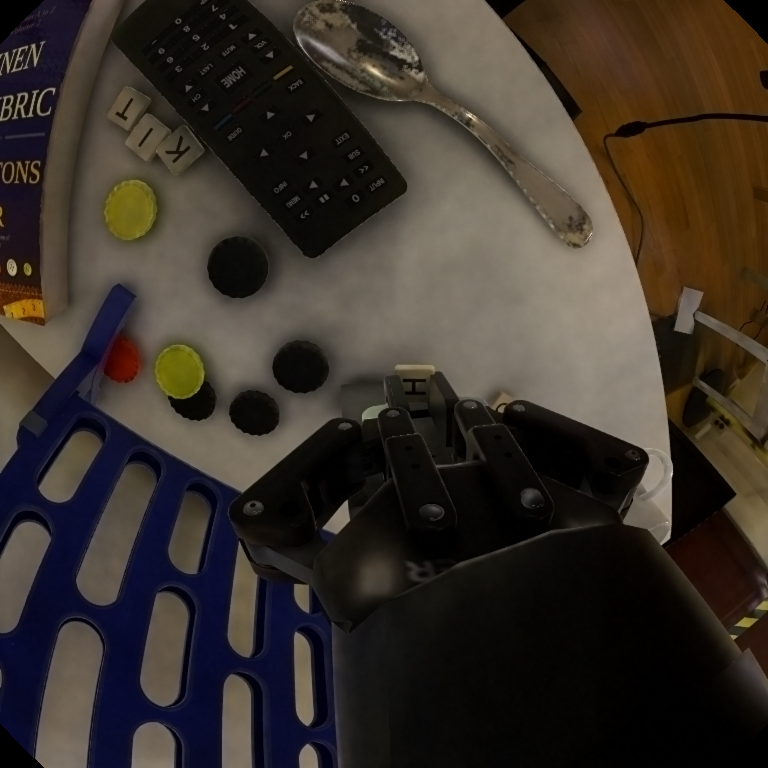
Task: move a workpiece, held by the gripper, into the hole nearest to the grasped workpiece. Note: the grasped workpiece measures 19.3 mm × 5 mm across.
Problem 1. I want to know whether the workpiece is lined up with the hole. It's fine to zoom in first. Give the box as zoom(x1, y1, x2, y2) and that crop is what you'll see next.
zoom(360, 350, 460, 450)
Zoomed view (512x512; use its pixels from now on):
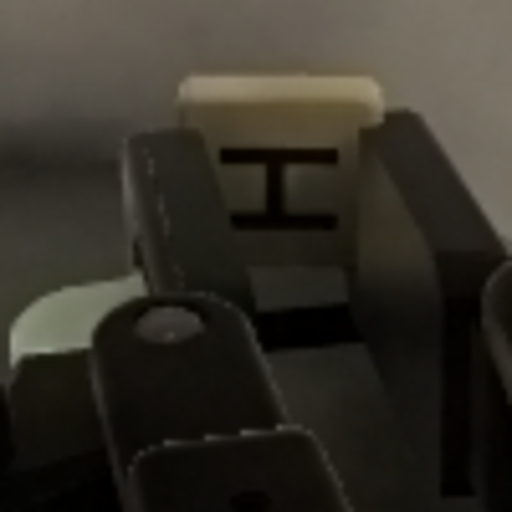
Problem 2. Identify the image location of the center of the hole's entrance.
(281, 329)
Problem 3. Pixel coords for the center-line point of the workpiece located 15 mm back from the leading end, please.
(279, 125)
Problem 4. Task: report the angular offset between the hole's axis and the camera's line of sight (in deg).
52°
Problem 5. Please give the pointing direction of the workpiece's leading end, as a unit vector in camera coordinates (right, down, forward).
[0.03, 0.87, 0.49]
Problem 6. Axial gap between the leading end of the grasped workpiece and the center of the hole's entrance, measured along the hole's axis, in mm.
10.1 mm
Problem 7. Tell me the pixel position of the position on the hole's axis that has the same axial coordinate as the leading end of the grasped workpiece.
(284, 249)
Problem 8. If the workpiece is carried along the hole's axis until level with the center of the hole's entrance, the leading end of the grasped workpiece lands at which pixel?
(274, 339)
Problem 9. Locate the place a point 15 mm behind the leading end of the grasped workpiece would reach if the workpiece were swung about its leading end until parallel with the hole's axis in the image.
(282, 130)
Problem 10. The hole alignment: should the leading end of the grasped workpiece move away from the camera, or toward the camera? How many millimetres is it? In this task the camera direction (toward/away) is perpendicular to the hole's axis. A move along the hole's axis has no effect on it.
away, 1.7 mm
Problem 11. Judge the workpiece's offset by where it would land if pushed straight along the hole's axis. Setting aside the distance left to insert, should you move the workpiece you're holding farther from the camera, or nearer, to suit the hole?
Farther
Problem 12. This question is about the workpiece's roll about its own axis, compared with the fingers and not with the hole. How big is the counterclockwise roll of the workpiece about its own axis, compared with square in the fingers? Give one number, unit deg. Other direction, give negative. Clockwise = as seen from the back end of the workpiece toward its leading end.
-10
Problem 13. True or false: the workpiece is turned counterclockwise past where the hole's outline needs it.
False
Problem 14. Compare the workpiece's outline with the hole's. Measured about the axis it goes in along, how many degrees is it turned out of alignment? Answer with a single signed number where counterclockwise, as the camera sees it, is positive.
-12 degrees
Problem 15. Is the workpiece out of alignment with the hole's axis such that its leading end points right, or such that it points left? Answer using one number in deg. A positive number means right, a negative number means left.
1
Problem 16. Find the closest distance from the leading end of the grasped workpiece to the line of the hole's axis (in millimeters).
1.8 mm
